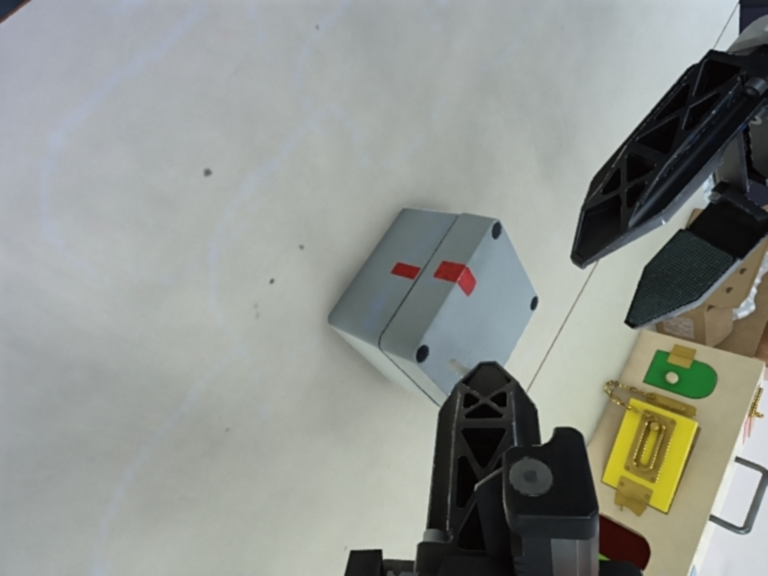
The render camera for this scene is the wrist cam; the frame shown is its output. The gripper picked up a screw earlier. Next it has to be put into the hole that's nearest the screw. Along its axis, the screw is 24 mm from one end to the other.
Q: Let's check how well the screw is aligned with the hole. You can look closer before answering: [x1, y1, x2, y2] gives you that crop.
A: [370, 310, 490, 430]
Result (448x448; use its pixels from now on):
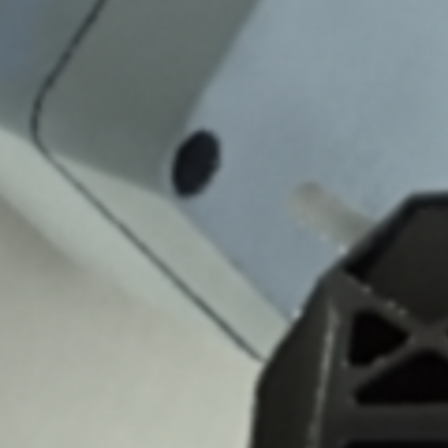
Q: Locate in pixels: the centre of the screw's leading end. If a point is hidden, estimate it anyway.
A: (300, 197)
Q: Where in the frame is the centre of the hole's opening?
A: (197, 163)
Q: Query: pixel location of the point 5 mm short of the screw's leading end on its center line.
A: (333, 219)
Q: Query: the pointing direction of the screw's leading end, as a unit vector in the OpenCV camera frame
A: [-0.54, -0.31, 0.78]
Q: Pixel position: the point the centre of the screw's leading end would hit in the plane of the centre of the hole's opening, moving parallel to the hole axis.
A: (152, 135)
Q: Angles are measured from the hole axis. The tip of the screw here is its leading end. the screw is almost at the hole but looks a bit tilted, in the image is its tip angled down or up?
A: its tip is angled up.
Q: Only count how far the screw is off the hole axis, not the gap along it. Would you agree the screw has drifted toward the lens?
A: Yes
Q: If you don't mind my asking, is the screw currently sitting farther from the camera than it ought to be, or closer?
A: closer
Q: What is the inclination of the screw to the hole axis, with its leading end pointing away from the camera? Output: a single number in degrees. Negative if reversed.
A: 8
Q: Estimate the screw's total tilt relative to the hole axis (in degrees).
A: 12
